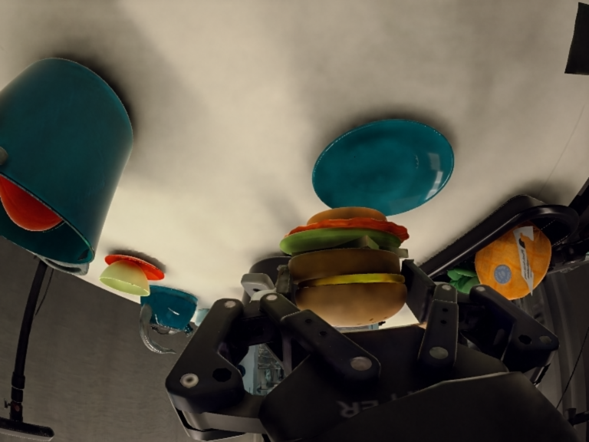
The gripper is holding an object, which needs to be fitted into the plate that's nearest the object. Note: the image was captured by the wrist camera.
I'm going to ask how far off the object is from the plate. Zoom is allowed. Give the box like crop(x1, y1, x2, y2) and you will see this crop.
crop(100, 40, 440, 380)
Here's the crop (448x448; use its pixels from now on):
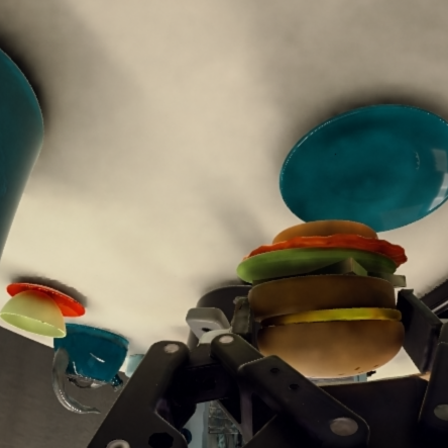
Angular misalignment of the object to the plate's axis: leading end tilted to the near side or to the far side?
near side
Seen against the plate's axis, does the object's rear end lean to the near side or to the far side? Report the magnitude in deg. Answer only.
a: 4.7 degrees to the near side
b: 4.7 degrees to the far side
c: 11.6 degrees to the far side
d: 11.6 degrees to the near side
c
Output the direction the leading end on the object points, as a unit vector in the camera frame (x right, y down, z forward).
[0.00, -0.95, 0.32]
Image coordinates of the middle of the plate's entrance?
[375, 183]
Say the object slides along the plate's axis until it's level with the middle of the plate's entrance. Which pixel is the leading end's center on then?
[320, 197]
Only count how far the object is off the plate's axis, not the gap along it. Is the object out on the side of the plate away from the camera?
Yes
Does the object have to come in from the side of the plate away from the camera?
Yes
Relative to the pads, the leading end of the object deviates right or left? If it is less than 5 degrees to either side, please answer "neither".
neither
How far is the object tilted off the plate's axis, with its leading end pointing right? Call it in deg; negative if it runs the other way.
2.8
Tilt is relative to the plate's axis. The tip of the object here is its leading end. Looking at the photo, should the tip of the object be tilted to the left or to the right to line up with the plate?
To the left.
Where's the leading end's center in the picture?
[324, 237]
